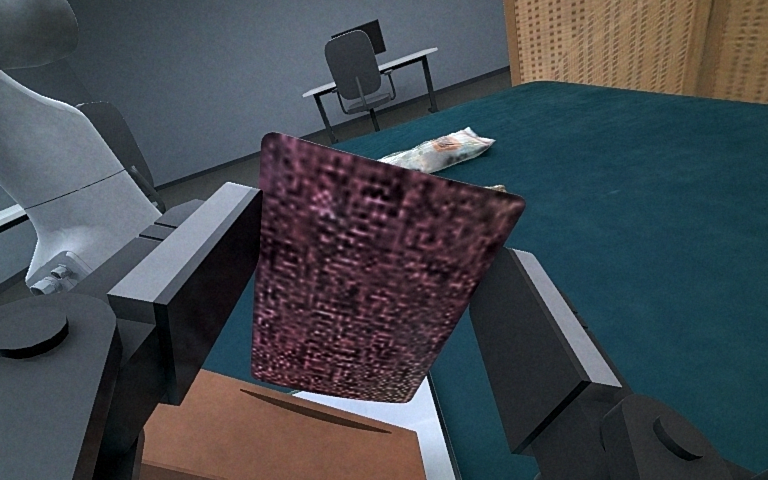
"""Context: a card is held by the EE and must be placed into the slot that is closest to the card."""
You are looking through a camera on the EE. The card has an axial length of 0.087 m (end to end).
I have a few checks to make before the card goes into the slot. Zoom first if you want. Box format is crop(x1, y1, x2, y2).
crop(90, 60, 510, 480)
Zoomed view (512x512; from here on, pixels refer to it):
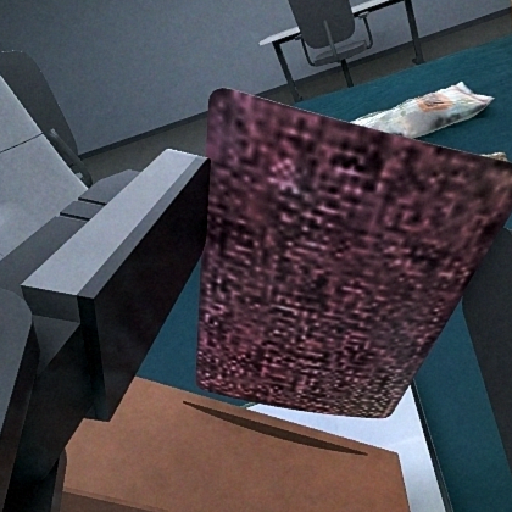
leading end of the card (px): [295, 406]
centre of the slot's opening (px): [279, 433]
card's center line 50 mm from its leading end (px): [333, 286]
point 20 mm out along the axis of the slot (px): [306, 380]
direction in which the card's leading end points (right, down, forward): [-0.26, 0.79, 0.56]
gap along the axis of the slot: 10.5 mm
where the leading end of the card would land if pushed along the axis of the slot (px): [281, 433]
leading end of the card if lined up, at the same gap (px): [293, 406]
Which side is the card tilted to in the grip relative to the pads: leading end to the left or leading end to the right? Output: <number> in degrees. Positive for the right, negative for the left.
0
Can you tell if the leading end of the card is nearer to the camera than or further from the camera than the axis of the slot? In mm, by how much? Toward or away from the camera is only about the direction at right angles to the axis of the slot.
further, 0.2 mm
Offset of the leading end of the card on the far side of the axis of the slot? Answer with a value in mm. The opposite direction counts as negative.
+0.2
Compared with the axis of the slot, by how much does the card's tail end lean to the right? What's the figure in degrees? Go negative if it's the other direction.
-5
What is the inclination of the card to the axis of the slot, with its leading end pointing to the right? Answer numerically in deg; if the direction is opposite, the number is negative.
+5
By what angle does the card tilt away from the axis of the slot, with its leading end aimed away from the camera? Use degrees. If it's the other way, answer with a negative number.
+21
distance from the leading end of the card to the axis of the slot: 0.6 mm
